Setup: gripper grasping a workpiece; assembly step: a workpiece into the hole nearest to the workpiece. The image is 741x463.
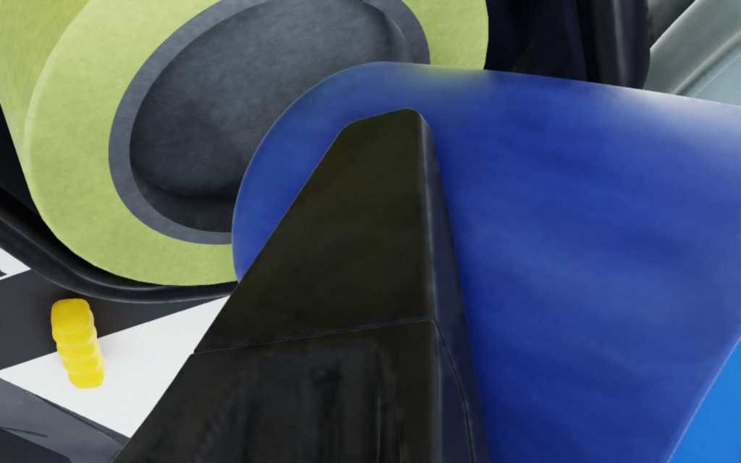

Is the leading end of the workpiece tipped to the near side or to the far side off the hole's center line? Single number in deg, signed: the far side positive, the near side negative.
+8
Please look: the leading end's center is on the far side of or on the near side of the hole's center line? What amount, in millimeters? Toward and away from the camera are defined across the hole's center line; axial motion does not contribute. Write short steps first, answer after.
Leading end at (337, 196), hole at (280, 126)
Gap along the axis ≈ 15.9 mm
Pushed straight in, it lands at (302, 138)
Its miss has a component of 22.1 px to the far side
Scale that way ≈ 3.53 px/mm
Offset = 22.1 / 3.53 = 6.3 mm
Answer: Far side, 6.3 mm
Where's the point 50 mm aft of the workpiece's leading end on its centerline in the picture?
(567, 325)
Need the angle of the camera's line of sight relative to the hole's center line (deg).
48°
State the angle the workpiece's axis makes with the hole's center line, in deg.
23°
